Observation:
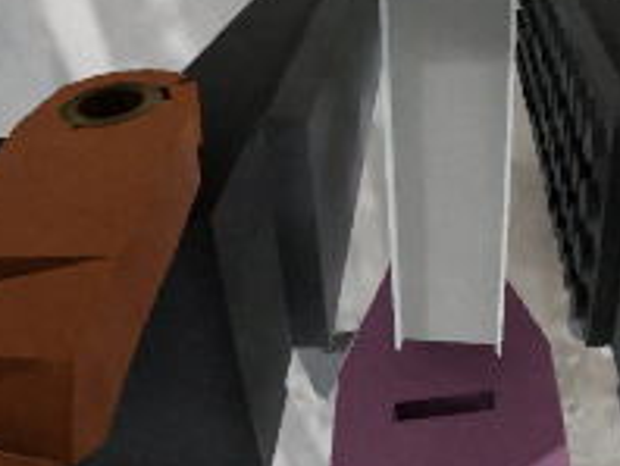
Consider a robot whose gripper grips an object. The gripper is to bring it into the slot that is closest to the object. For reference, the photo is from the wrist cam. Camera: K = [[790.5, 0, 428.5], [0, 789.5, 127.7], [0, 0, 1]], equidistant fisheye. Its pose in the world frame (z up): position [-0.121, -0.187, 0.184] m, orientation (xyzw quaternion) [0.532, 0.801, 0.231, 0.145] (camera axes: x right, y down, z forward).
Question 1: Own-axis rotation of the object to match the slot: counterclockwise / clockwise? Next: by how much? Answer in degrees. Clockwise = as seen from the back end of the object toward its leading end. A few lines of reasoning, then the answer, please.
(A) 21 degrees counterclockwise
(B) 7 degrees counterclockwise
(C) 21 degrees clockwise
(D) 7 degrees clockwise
Across its leading end, its midline runs from (397, 342) to (500, 348)
Matched to the slot, that would run from (397, 346) to (500, 343)
So it's rolled about 7° clockwise
Answer: B

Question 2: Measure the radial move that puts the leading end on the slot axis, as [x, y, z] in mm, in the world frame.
[2.2, -3.2, 1.7]

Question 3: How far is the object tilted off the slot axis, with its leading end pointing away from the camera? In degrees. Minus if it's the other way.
-1

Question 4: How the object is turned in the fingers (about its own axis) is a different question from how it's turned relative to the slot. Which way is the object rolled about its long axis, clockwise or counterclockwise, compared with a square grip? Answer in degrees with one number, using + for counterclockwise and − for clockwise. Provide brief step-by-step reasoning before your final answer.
Across its leading end, its midline runs from (397, 342) to (500, 348)
Square in the fingers, that would run from (397, 345) to (500, 344)
So it's rolled about 5° clockwise
Answer: -5

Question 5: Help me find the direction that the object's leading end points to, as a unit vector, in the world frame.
[0.91, 0.40, 0.04]

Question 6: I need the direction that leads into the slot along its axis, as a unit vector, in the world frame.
[0.83, 0.55, 0.00]

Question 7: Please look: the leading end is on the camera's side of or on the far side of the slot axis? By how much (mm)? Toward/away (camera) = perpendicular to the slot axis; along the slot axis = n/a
far side, 1.0 mm

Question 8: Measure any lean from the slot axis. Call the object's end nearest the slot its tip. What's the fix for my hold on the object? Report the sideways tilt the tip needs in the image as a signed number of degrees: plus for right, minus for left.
10°

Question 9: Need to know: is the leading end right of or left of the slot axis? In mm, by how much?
right, 4.1 mm

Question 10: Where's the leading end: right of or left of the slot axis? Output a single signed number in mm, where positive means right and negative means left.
4.1

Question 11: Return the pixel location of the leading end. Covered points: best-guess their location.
(449, 345)

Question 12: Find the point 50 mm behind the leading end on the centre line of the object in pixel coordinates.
(448, 109)

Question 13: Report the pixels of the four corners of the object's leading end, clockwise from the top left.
(399, 335), (501, 341), (500, 355), (396, 349)

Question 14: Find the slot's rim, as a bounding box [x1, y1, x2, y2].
[392, 389, 496, 422]

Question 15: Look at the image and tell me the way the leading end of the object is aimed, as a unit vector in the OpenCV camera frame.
[0.02, 0.87, 0.49]

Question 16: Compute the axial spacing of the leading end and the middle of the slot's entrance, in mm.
16.1 mm

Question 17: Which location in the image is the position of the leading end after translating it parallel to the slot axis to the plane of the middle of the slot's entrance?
(462, 397)
